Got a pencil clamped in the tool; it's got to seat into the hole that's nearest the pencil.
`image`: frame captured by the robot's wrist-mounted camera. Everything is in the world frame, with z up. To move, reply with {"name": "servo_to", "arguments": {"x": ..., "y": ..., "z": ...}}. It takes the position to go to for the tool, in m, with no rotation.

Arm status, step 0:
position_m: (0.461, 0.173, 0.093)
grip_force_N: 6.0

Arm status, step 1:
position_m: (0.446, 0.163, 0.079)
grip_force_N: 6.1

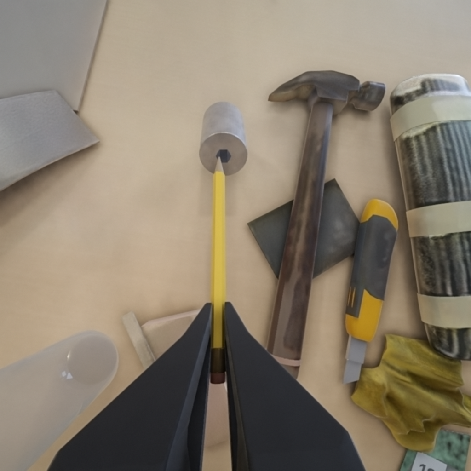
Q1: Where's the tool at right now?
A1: (0.446, 0.163, 0.079)
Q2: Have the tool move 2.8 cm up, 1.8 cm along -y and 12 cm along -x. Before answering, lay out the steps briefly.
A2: Now at (0.446, 0.163, 0.079)
Move by (-0.120, -0.018, 0.028)
x: 0.446 - 0.120 = 0.326
y: 0.163 - 0.018 = 0.145
z: 0.079 + 0.028 = 0.107
=> {"name": "servo_to", "arguments": {"x": 0.326, "y": 0.145, "z": 0.107}}
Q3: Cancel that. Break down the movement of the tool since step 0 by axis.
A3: (-0.015, -0.010, -0.014)
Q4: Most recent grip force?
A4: 6.1 N
